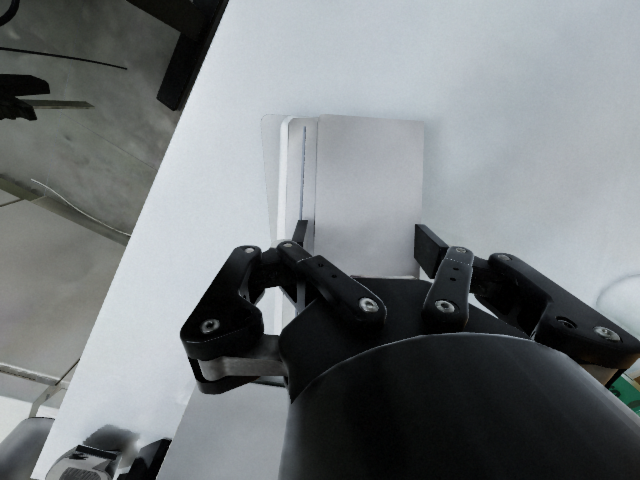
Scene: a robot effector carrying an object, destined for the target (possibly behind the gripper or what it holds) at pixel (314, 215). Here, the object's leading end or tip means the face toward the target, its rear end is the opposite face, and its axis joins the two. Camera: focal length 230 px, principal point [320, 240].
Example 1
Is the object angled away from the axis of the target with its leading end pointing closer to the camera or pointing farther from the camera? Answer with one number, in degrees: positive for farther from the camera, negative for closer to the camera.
29
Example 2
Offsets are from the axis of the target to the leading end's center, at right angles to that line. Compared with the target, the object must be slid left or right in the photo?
Left
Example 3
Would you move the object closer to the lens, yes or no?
No
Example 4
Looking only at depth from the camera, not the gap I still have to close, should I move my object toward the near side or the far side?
Toward the far side.
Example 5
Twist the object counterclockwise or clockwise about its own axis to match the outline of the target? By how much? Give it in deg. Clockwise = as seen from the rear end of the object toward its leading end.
counterclockwise, 1°
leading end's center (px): [342, 237]
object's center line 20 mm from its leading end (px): [346, 237]
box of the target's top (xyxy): [259, 114, 372, 283]
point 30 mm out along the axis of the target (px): [315, 228]
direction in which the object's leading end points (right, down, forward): [-0.03, 0.00, 1.00]
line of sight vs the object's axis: 7°
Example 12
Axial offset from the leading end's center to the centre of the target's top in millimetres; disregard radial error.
Hard to tell at this size: about 40 to 65 mm. A closer look would help.
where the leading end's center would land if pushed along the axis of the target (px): [335, 209]
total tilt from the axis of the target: 29°
